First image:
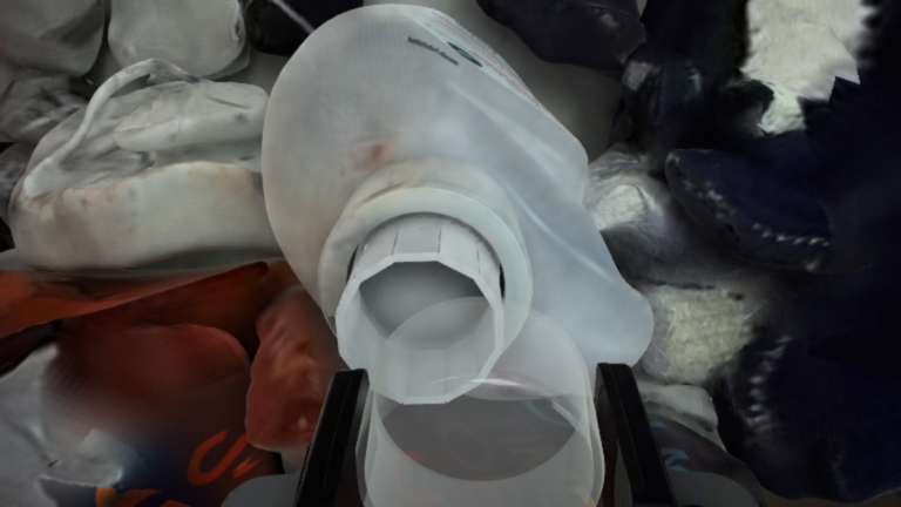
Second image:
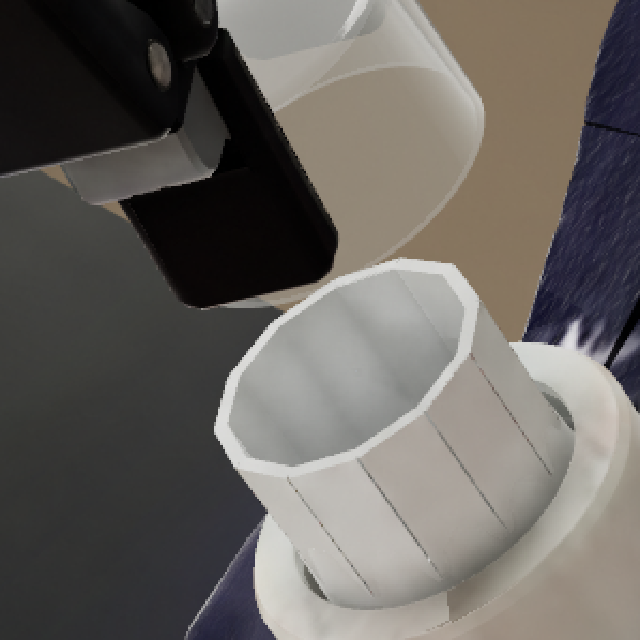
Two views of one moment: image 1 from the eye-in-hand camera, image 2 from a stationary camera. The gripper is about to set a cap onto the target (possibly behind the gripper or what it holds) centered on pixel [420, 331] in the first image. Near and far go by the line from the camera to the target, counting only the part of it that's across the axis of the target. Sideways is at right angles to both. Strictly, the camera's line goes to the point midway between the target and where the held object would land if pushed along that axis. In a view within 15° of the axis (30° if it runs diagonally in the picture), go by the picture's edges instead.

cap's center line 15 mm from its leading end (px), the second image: (271, 98)
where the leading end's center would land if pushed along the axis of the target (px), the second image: (395, 287)
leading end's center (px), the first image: (479, 395)
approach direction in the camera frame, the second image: [0.48, 0.66, 0.58]
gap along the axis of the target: 19.4 mm
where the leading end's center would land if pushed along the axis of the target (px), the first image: (477, 351)
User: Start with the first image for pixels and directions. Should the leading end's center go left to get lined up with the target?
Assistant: yes
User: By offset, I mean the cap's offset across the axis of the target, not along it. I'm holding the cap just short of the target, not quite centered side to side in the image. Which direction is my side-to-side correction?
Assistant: Leftward.
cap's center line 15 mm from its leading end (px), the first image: (479, 441)
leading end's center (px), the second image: (325, 182)
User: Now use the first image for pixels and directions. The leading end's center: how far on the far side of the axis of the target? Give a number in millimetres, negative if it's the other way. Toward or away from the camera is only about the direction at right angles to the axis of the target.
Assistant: +4.6
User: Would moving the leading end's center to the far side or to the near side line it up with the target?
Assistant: near side
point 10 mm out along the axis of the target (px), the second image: (308, 311)
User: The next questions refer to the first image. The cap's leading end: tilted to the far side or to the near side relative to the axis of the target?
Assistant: near side
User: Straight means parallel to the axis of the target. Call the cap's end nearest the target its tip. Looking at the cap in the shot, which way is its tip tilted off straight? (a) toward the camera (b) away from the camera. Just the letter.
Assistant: a
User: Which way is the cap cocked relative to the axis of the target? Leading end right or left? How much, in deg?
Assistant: 1° right
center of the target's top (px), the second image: (345, 364)
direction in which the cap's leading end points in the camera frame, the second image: [0.45, 0.65, 0.61]
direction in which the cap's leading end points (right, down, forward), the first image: [0.04, -0.38, 0.93]
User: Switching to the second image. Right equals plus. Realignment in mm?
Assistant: -11.3 mm
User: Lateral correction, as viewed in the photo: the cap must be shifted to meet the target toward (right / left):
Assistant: Left
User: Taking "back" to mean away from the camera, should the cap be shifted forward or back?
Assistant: forward
